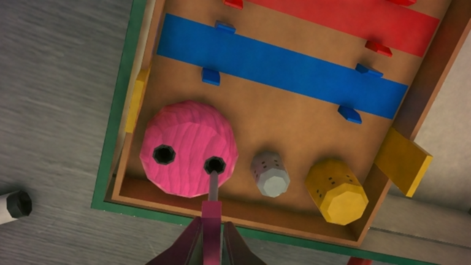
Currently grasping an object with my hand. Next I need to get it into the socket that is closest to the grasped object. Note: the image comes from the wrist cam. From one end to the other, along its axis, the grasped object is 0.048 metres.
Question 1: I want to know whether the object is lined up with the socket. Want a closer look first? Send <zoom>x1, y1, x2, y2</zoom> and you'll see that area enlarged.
<zoom>160, 120, 260, 220</zoom>
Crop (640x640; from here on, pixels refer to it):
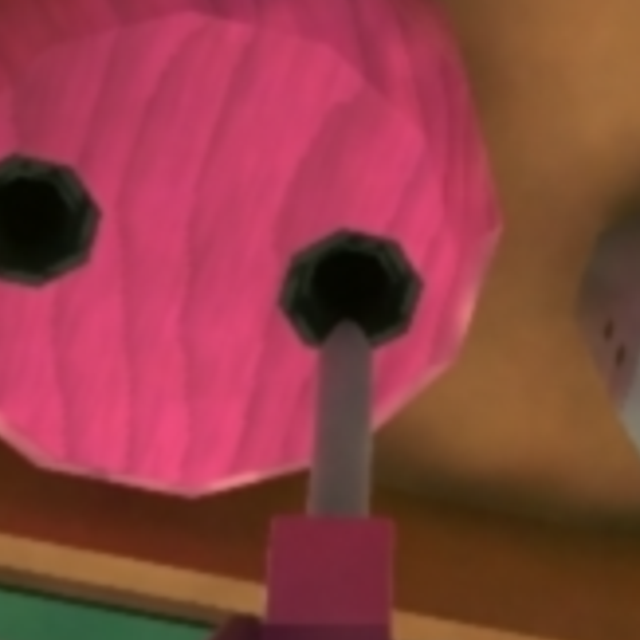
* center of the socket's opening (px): [350, 293]
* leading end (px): [347, 328]
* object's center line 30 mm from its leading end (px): [334, 582]
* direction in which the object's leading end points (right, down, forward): [-0.02, -0.44, 0.90]
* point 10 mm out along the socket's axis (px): [360, 361]
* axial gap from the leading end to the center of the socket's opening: 0.9 mm
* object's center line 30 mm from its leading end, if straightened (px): [378, 560]
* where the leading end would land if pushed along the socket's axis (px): [347, 322]
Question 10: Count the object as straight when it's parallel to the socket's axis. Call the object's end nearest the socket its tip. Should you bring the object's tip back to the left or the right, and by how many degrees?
The left, 5.6°
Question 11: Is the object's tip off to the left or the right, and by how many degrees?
The right, 5.6°
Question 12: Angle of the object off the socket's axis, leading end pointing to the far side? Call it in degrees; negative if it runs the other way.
-2.4
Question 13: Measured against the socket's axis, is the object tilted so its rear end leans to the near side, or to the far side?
far side
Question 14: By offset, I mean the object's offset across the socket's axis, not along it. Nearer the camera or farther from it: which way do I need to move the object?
Nearer the camera.
